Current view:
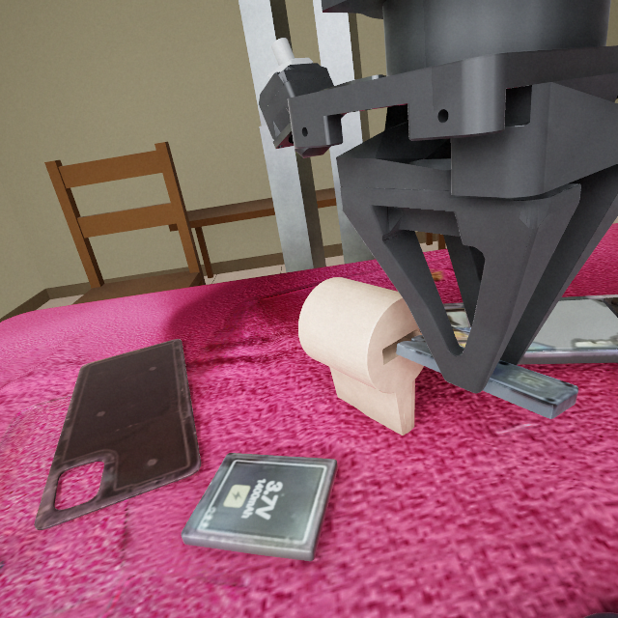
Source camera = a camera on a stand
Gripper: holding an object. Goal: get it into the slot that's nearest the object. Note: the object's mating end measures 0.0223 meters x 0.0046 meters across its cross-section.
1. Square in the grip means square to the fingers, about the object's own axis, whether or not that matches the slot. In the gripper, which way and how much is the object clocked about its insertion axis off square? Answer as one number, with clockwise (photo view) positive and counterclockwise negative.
11°
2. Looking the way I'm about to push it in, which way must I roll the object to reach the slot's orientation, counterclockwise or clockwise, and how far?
Counterclockwise, 13°.
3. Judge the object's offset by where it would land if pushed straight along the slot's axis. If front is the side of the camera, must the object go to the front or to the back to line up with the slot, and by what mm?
To the back, 2.1 mm.
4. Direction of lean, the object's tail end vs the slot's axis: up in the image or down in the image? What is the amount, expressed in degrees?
Down, 1°
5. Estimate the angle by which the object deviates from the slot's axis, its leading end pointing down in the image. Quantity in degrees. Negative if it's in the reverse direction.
-1
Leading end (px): x=408, y=342
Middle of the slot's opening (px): x=402, y=345
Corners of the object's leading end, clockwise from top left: x=395, y=341, x=422, y=333, x=421, y=343, x=394, y=351
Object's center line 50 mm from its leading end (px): x=521, y=384
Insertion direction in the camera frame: [-0.62, -0.22, 0.75]
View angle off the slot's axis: 54°
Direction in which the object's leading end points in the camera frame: [-0.62, -0.24, 0.75]
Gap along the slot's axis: 4.1 mm
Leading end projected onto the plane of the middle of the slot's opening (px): x=401, y=339
